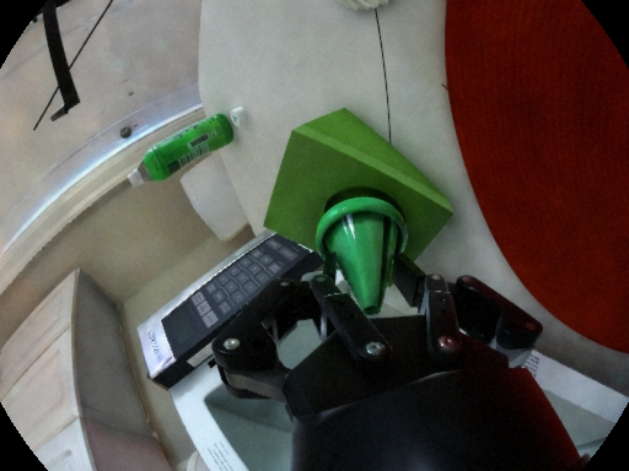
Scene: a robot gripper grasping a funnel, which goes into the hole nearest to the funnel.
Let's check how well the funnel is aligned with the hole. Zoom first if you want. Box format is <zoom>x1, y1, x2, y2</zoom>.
<zoom>270, 170, 490, 390</zoom>
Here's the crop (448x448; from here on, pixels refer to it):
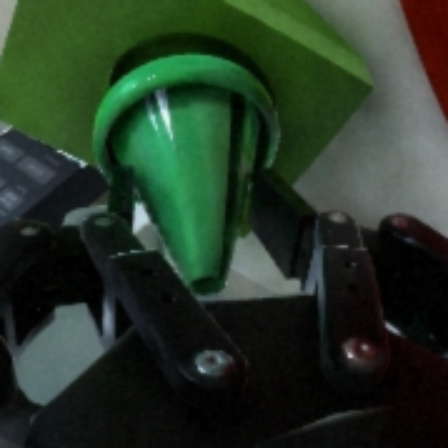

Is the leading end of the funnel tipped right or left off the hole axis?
Left

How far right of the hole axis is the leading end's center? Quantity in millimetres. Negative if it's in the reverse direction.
0.7

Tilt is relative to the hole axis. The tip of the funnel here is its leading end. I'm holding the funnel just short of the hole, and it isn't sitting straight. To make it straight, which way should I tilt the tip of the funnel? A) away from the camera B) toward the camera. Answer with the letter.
A

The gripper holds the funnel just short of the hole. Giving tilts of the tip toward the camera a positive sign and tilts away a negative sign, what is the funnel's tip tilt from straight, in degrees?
+2.4°

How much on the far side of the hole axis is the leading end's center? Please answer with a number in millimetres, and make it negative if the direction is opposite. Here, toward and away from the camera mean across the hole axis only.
1.5

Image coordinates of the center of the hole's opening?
(187, 113)

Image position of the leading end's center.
(185, 132)

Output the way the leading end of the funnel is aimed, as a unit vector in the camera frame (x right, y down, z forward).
[0.04, -0.64, 0.76]

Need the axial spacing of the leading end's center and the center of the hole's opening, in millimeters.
10.4 mm

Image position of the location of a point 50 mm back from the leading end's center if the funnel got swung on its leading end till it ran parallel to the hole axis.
(162, 224)

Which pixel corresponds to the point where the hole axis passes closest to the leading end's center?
(184, 128)

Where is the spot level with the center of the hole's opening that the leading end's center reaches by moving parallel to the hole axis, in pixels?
(188, 117)
